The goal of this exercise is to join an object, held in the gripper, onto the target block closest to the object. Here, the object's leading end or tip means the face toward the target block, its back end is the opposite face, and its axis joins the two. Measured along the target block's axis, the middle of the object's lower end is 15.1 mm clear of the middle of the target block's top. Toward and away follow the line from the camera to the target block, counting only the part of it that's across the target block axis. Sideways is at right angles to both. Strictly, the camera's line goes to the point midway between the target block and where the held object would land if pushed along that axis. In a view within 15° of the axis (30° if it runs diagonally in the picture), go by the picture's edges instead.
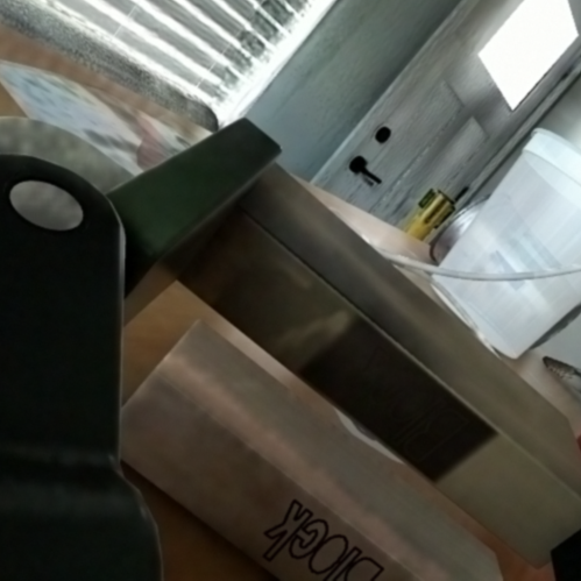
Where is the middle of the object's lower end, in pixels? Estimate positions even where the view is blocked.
(368, 383)

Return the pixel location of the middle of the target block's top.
(349, 474)

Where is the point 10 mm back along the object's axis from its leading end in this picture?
(410, 346)

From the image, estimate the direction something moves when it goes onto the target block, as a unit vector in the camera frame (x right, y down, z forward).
[-0.64, 0.76, 0.12]

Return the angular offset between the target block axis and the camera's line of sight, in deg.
64°

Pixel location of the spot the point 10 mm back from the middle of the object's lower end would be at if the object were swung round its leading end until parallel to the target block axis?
(407, 340)

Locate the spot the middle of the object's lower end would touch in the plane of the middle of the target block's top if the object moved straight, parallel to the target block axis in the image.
(311, 446)

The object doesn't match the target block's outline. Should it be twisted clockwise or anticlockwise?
clockwise

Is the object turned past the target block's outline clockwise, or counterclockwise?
counterclockwise

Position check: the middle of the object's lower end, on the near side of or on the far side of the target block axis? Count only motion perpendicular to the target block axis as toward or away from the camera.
Near side

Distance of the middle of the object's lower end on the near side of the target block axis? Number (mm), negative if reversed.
+3

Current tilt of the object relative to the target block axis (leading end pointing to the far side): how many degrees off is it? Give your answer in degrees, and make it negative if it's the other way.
+8

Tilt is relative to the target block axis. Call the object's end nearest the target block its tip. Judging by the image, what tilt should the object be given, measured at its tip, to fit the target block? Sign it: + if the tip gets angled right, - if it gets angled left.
6°

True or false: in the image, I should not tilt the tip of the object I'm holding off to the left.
True
